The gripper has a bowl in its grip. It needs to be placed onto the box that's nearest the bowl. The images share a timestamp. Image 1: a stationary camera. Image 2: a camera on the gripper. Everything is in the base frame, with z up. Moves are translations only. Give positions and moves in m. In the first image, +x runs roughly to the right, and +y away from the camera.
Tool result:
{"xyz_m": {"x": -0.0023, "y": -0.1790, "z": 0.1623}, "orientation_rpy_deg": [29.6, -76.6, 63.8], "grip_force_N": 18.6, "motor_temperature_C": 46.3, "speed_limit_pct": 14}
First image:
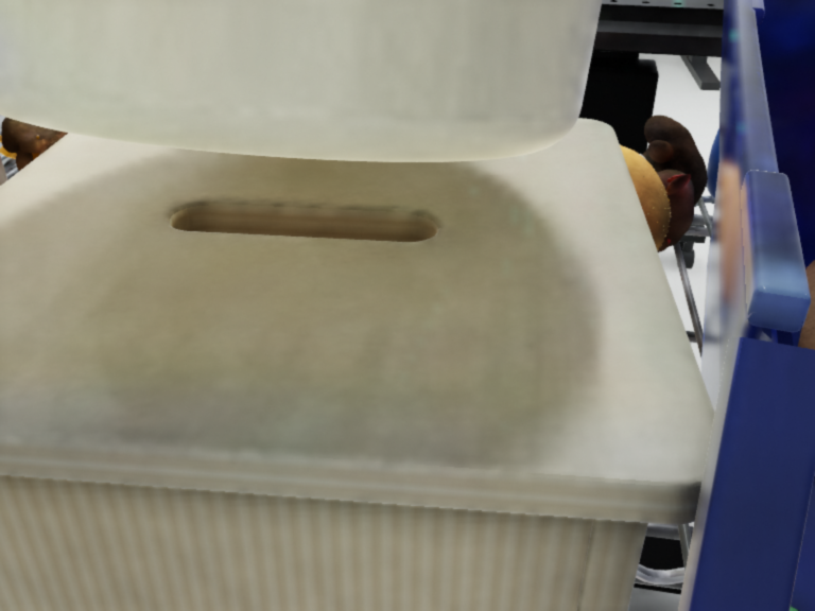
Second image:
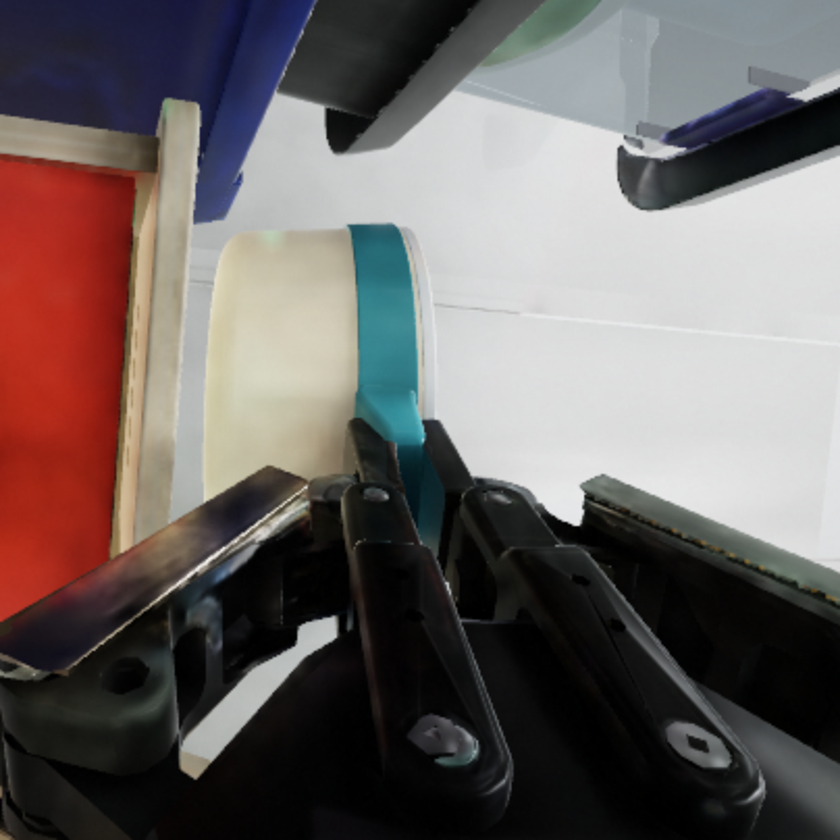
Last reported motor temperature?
46.3 C
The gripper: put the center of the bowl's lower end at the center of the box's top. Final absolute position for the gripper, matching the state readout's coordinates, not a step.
{"x": 0.0008, "y": -0.1803, "z": 0.1404}
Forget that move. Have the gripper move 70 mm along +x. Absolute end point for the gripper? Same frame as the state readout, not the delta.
{"x": 0.0677, "y": -0.1790, "z": 0.1623}
